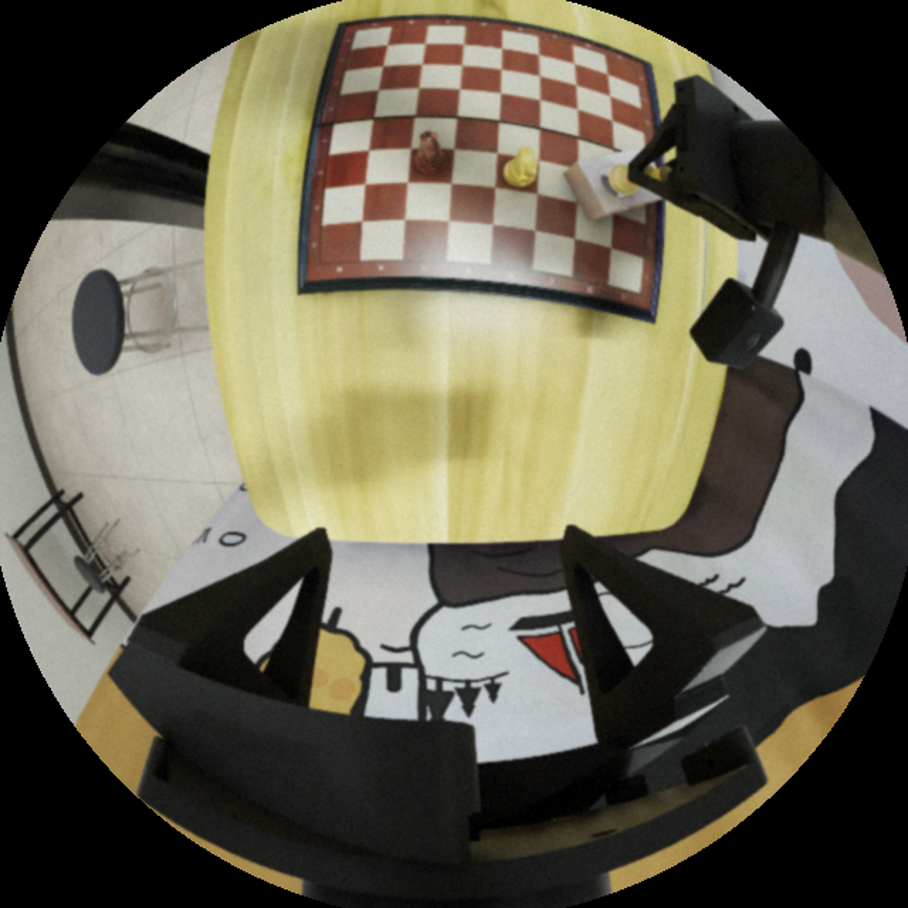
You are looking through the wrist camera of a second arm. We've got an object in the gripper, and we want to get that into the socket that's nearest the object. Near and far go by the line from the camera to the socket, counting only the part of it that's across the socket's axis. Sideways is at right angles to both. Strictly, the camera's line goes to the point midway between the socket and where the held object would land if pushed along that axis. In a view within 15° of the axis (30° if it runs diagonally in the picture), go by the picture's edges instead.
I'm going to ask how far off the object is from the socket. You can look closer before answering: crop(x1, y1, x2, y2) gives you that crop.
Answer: crop(560, 80, 710, 230)
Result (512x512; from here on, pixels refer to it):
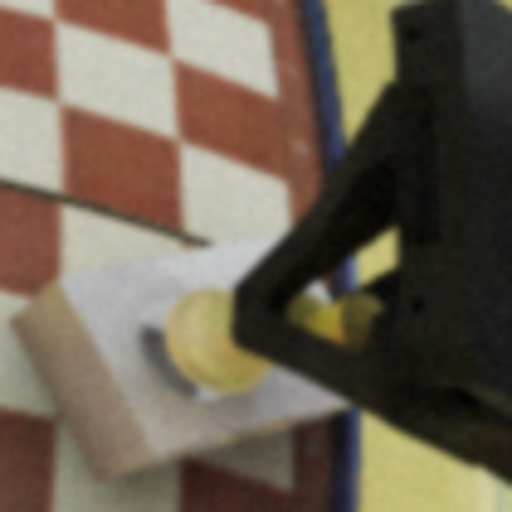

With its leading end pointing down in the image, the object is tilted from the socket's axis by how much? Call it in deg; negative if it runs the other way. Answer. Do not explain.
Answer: -14

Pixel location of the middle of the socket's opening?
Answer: (190, 348)

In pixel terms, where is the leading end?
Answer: (206, 341)

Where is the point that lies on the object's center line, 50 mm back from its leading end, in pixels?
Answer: (365, 329)

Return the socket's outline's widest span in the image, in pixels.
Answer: 116 px

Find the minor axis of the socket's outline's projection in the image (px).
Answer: 82 px

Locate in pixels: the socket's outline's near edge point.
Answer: (152, 370)

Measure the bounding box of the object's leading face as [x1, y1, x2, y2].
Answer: [164, 292, 247, 391]

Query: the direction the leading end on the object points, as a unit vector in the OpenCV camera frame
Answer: [-0.20, -0.59, 0.78]

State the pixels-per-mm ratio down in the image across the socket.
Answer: 4.3

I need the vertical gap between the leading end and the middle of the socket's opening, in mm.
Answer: 7.6 mm

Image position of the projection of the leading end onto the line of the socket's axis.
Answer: (205, 340)

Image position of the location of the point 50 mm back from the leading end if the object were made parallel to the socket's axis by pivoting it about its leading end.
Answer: (330, 277)

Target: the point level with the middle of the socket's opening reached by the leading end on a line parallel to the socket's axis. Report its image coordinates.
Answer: (191, 350)
